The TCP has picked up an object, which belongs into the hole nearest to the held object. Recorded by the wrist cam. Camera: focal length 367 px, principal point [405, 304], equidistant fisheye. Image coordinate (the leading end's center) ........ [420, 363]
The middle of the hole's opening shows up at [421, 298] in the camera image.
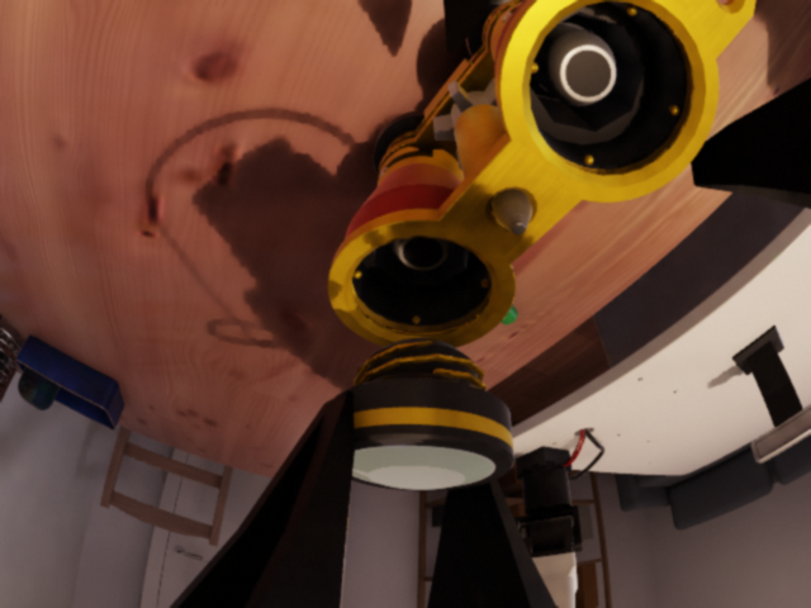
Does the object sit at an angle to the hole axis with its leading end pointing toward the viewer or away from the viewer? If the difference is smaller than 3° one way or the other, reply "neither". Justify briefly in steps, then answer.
If it were straight, the object would be seen about 57° from end-on
It's seen about 57° from end-on
Its tail end leans 57 - 57 = 0°
Answer: neither
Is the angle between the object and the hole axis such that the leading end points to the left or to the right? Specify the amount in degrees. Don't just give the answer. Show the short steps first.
Leading end at [420, 363]
30 mm back along its center line: [417, 453]
If it were straight, that would be at [419, 453]
The difference has a component of 2.3 px to the left
At about 3.66 px/mm, that's 2.3 / 3.66 = 0.6 mm
Its tail end leans asin(0.6 / 30) = 1° that way, so its leading end points to the right
Answer: 1° right
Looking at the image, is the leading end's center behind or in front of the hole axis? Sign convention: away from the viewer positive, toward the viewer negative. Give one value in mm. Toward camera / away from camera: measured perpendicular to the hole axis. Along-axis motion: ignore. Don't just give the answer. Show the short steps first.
Leading end at [420, 363], hole at [421, 298]
Gap along the axis ≈ 8.1 mm
Pushed straight in, it lands at [420, 342]
Its miss has a component of 43.7 px away from the viewer
Scale that way ≈ 2.07 px/mm
Offset = 43.7 / 2.07 = 21.1 mm
Answer: 21.1
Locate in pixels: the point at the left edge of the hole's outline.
[345, 298]
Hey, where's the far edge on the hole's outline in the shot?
[421, 344]
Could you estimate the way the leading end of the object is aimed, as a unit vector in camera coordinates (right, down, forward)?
[0.05, -0.74, 0.67]
